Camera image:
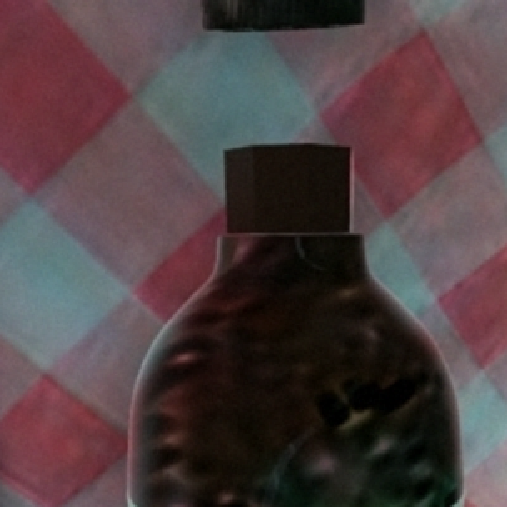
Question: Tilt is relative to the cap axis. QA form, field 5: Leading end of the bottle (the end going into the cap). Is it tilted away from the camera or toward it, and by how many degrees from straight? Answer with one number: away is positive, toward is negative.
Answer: 13.3°
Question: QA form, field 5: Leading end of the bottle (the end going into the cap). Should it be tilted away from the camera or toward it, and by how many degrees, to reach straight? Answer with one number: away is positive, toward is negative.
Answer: -13.3°
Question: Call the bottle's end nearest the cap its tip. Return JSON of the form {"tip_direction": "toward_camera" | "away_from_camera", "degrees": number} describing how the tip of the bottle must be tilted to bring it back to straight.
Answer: {"tip_direction": "toward_camera", "degrees": 13.3}
